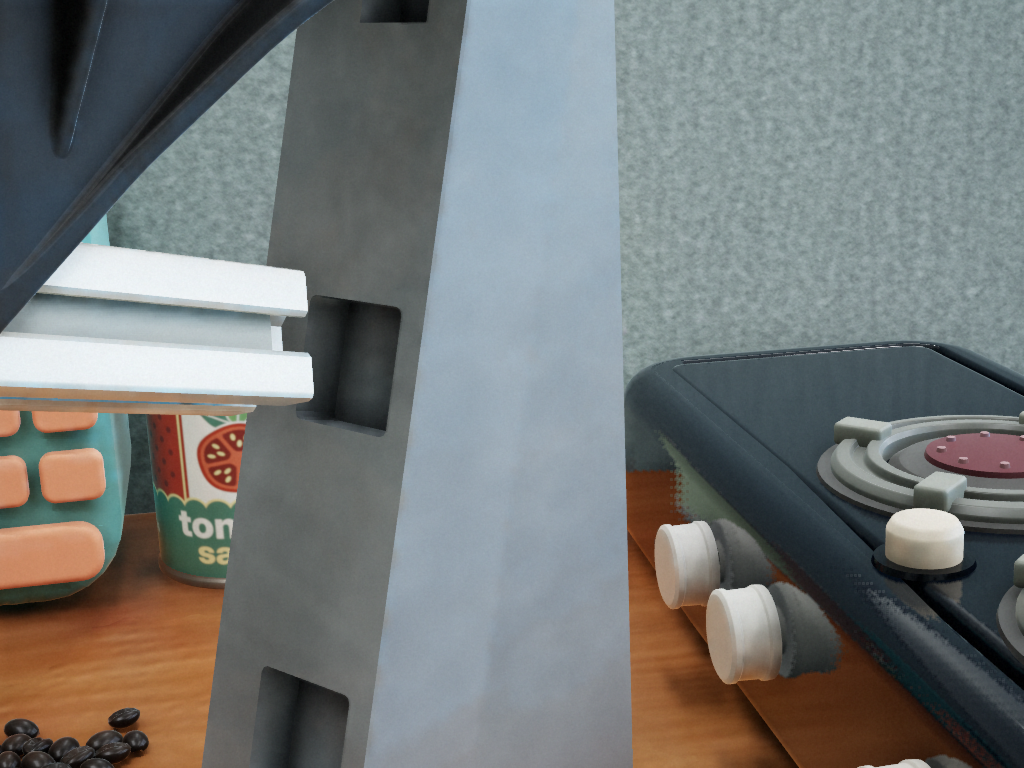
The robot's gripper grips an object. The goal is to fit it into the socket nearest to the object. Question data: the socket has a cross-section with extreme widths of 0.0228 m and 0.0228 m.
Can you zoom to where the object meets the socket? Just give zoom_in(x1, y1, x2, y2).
zoom_in(0, 10, 590, 600)
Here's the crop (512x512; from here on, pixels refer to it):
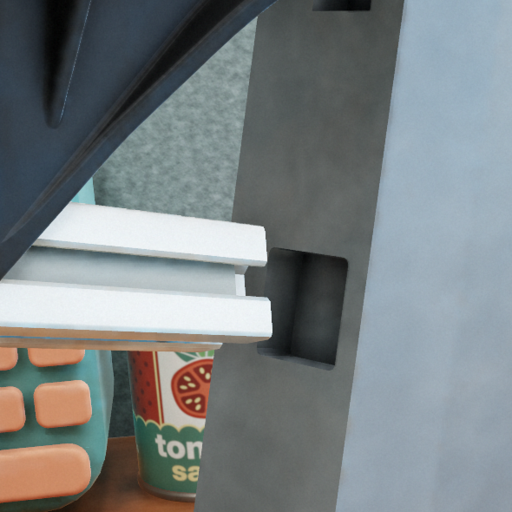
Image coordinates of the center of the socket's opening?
(301, 307)
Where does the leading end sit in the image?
(229, 290)
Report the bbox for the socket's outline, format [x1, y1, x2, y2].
[255, 246, 349, 371]
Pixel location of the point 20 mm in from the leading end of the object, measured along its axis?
(144, 283)
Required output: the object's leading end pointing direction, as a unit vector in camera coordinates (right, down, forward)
[0.62, 0.04, 0.78]
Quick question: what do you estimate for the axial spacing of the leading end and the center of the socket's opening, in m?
0.024
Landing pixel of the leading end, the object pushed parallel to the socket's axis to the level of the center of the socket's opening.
(319, 297)
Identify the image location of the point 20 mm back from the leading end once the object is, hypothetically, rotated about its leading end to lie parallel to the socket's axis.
(144, 283)
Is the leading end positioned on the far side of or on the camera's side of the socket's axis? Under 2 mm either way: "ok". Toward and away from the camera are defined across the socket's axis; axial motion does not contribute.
Camera's side
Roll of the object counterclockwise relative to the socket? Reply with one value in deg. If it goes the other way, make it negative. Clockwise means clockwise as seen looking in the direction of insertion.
+16
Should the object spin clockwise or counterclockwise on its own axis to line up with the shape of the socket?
Clockwise
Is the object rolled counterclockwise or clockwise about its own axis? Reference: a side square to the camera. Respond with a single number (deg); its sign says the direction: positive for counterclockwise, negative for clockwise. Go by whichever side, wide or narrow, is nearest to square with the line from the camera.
+12
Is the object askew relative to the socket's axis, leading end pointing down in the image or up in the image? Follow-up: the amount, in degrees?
0°
